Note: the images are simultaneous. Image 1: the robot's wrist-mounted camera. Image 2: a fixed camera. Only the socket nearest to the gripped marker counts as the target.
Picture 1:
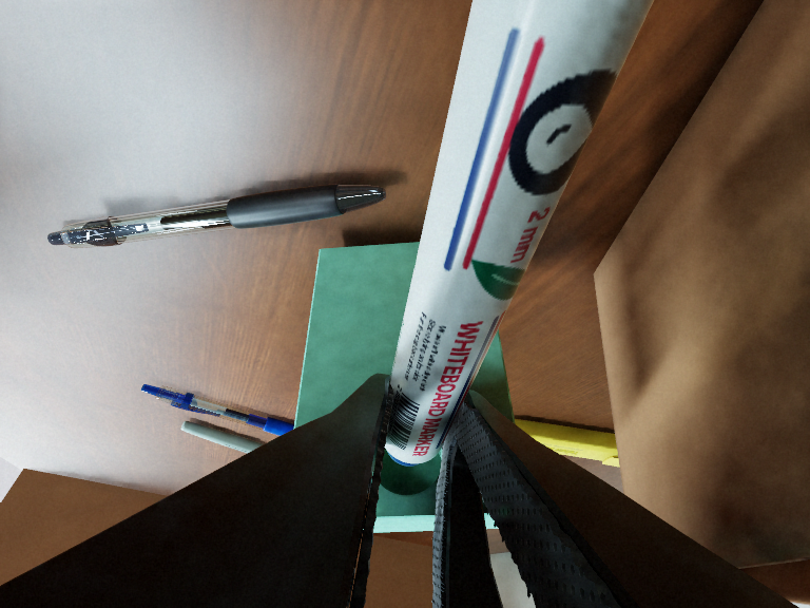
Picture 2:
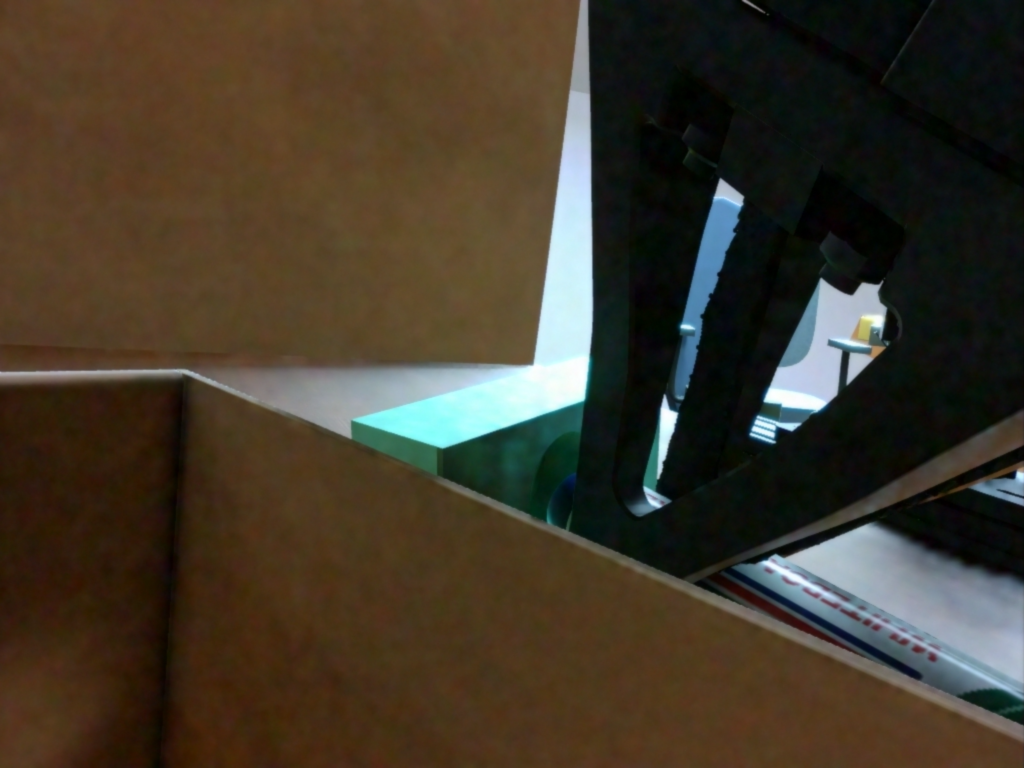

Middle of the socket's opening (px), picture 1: (406, 456)
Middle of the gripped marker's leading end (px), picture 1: (407, 445)
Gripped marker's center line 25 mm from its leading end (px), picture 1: (423, 398)
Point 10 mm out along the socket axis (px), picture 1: (403, 443)
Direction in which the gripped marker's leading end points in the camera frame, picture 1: [-0.14, 0.65, 0.74]
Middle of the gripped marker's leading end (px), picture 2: (570, 502)
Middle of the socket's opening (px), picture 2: (565, 485)
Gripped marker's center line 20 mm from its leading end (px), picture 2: (657, 553)
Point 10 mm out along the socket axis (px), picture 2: (614, 500)
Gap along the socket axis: 1.5 mm
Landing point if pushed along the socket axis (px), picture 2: (563, 500)
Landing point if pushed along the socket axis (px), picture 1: (408, 447)
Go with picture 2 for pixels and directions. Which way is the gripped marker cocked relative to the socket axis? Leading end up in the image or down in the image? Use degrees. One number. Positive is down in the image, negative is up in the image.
-9
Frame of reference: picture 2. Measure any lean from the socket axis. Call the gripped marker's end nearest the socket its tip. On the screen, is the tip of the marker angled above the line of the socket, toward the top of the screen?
Yes
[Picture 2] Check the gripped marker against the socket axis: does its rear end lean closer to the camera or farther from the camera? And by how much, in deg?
9 degrees closer
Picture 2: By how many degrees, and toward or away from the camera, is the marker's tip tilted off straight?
9 degrees, away from the camera.
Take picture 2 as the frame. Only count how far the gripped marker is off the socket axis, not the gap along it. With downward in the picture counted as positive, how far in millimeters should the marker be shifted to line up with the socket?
-2.4 mm
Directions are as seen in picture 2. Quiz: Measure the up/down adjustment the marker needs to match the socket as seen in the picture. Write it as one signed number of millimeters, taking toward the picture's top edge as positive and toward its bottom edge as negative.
+2.4 mm
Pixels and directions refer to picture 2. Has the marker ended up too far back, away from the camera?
Yes
